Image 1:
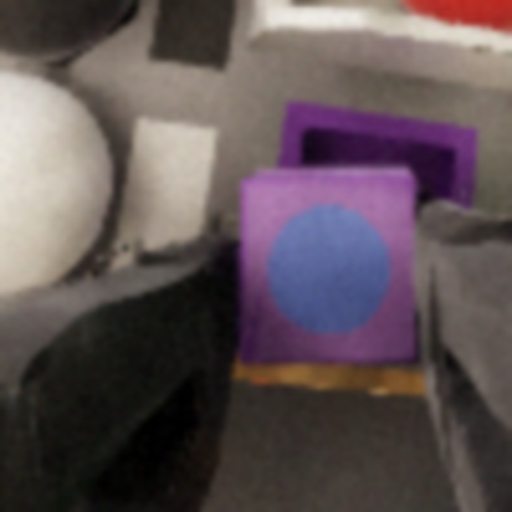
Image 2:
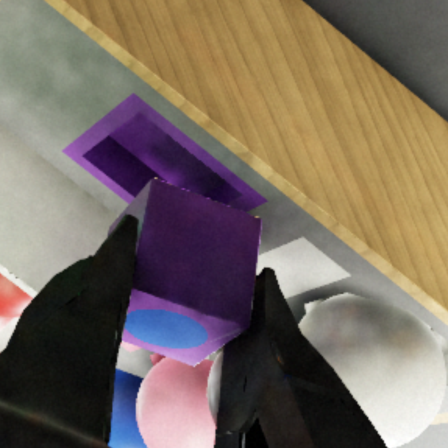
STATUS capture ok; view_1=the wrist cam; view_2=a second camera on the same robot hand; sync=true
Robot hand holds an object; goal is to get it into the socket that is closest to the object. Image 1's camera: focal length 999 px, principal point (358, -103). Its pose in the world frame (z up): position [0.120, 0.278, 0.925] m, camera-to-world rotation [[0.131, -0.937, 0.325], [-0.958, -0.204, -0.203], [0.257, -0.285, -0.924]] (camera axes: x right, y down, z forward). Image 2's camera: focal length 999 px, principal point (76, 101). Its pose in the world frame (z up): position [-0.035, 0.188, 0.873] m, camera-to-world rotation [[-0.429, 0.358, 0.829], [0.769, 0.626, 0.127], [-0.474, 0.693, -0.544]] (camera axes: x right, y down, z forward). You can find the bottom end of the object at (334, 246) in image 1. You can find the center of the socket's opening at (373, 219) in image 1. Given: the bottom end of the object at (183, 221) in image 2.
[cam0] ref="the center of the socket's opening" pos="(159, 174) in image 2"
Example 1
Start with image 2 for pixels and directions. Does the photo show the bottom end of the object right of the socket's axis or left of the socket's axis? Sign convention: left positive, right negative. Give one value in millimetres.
-8

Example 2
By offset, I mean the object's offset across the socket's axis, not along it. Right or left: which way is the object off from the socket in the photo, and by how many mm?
Right, 8 mm

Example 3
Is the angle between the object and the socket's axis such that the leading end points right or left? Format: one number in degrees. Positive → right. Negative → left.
-16

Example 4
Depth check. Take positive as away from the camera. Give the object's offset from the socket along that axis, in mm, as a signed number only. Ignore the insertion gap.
-2

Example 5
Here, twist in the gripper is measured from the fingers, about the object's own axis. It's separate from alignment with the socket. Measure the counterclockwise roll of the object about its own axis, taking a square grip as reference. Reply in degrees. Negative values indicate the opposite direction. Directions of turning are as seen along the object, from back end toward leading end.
-2

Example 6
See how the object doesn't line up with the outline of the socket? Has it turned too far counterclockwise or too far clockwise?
counterclockwise

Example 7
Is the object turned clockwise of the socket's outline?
No.

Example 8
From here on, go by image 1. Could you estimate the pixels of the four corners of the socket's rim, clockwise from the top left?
(305, 124), (458, 149), (442, 316), (280, 296)

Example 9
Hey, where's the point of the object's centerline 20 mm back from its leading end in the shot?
(329, 266)

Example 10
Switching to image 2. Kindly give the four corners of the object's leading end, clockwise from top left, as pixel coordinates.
(152, 174), (264, 217), (210, 263), (108, 225)

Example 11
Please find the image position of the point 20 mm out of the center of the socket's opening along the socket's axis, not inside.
(112, 254)

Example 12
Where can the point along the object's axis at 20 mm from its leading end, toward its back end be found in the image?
(166, 318)

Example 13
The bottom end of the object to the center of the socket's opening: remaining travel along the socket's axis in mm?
8 mm

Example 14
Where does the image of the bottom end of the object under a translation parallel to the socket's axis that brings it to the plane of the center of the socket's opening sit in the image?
(200, 191)

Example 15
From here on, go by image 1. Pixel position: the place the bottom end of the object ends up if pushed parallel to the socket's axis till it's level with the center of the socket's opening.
(322, 244)

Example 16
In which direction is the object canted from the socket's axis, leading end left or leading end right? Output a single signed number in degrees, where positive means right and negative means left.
15

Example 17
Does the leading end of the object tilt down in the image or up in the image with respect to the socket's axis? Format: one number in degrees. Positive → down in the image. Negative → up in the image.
-5

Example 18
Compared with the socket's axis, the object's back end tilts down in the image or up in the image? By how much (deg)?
Down, 5°
